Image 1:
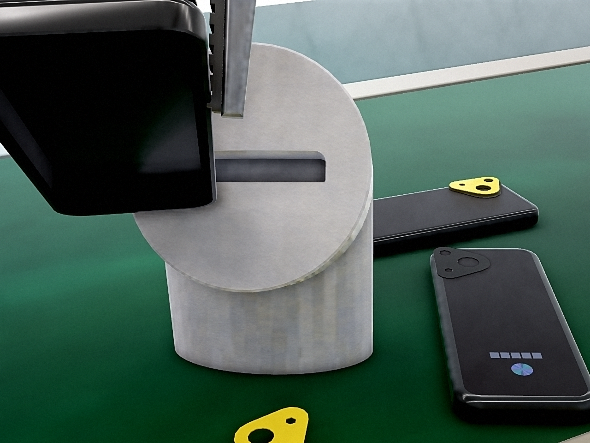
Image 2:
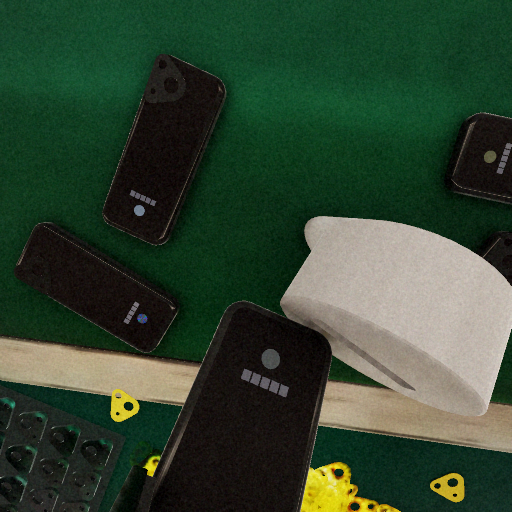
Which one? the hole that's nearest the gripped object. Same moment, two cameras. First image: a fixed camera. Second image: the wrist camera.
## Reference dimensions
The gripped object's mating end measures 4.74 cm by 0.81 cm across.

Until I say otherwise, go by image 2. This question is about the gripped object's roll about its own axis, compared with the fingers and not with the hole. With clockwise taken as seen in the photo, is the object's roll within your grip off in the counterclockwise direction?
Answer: Yes

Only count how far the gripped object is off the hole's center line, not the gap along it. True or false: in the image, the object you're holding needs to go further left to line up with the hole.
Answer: False

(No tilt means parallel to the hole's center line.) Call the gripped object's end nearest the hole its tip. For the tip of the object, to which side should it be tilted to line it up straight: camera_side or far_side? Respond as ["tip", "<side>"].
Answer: ["tip", "camera_side"]

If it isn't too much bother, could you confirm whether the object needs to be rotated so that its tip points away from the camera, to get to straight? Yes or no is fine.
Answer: No

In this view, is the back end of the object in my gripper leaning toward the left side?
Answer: No

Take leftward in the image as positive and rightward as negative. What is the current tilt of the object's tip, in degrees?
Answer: 14°

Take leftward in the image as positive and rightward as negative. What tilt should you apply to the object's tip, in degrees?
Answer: -14°

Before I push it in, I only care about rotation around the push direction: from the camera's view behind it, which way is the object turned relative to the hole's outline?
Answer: Counterclockwise

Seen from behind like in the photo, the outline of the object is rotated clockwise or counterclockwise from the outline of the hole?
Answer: counterclockwise

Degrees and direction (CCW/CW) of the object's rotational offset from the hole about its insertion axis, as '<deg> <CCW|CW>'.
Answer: 6 CCW
